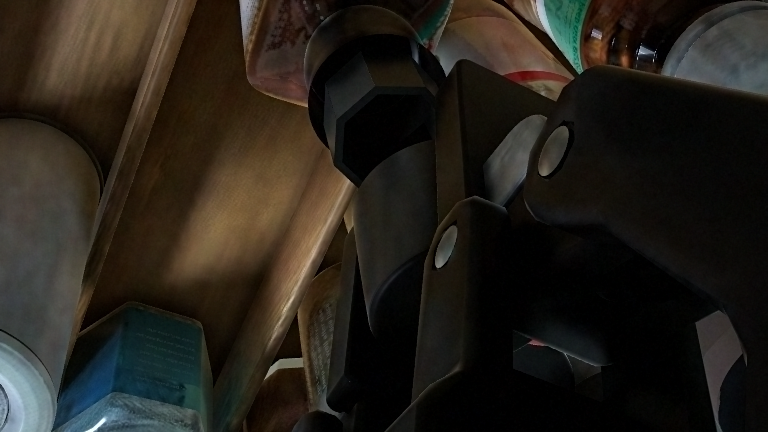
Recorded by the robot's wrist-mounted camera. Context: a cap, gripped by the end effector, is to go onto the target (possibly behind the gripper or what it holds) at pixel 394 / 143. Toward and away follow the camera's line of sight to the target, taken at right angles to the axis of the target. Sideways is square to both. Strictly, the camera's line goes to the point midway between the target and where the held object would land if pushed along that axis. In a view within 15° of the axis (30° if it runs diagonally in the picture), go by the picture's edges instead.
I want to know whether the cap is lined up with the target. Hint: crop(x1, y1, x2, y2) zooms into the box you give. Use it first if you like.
crop(250, 0, 600, 350)
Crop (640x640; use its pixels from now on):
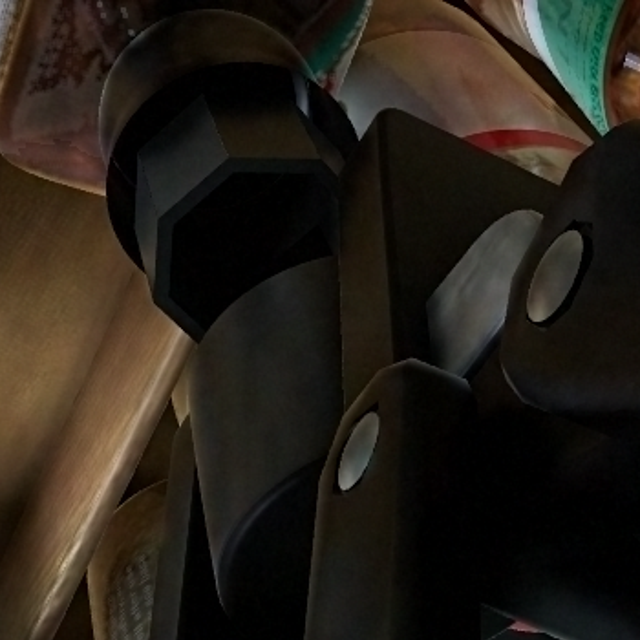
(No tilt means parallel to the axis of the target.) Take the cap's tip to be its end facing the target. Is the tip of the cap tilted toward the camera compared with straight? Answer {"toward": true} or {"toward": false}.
{"toward": true}
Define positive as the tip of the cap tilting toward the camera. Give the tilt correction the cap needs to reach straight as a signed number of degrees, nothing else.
-12
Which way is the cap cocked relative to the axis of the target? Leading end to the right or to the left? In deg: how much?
right, 4°
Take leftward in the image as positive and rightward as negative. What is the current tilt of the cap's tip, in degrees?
-4°
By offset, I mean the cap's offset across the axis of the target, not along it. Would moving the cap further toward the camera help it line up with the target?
Yes
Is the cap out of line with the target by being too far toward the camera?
No
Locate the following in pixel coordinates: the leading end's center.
(345, 376)
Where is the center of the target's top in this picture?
(265, 262)
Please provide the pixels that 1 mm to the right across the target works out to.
11.0
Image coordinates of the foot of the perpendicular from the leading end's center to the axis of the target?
(308, 370)
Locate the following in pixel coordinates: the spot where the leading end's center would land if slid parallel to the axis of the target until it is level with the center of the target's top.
(298, 268)
